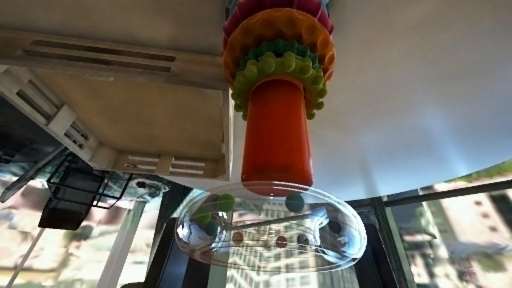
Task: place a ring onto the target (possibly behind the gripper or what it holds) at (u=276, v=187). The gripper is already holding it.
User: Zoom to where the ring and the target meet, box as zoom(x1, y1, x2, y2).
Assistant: zoom(160, 68, 380, 288)
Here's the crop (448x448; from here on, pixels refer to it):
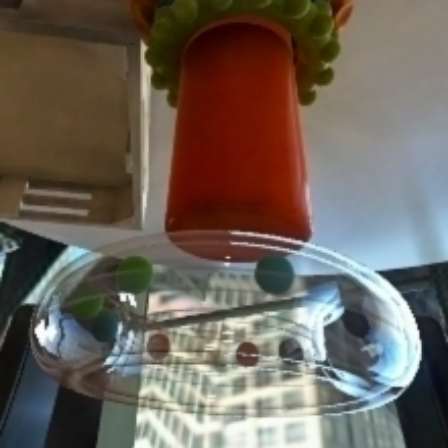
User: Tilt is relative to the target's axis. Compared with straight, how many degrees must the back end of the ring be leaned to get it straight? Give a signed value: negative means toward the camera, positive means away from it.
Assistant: +5°
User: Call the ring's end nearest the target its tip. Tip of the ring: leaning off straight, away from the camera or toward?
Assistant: Away
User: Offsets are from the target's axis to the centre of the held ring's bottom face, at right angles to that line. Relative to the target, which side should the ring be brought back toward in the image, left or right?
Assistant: Right
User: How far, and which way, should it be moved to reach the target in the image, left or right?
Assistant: 5 mm right
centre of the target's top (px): [238, 242]
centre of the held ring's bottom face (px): [220, 296]
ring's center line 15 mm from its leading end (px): [218, 362]
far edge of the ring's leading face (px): [221, 337]
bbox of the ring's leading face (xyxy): [69, 223, 378, 337]
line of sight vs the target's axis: 68 degrees
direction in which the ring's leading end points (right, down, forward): [0.06, -0.78, 0.62]
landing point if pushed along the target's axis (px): [221, 241]
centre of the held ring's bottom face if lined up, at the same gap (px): [238, 297]
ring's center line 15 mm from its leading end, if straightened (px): [218, 363]
